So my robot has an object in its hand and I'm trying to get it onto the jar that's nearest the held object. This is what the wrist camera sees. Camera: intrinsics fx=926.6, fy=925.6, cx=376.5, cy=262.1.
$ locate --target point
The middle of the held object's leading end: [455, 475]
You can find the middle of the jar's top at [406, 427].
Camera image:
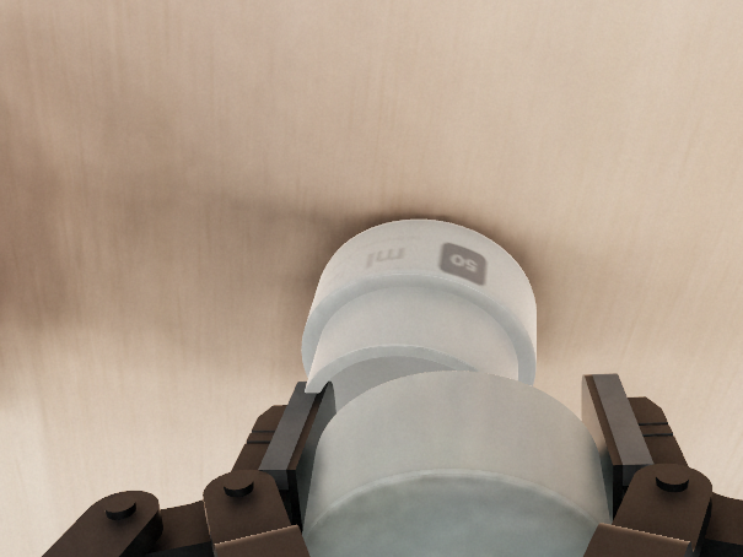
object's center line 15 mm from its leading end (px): [455, 541]
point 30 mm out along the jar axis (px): [387, 551]
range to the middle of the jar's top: 19.1 cm
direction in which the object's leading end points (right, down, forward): [0.07, -0.59, 0.81]
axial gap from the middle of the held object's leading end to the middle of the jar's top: 13.8 mm
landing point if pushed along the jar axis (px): [460, 421]
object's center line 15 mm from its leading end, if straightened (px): [449, 541]
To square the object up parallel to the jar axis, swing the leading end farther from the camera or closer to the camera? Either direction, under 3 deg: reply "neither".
neither
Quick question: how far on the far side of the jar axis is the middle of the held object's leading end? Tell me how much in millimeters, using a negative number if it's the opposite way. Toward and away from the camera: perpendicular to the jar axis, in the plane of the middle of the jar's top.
-3.8
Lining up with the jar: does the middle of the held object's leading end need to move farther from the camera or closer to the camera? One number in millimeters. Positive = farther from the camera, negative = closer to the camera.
3.8
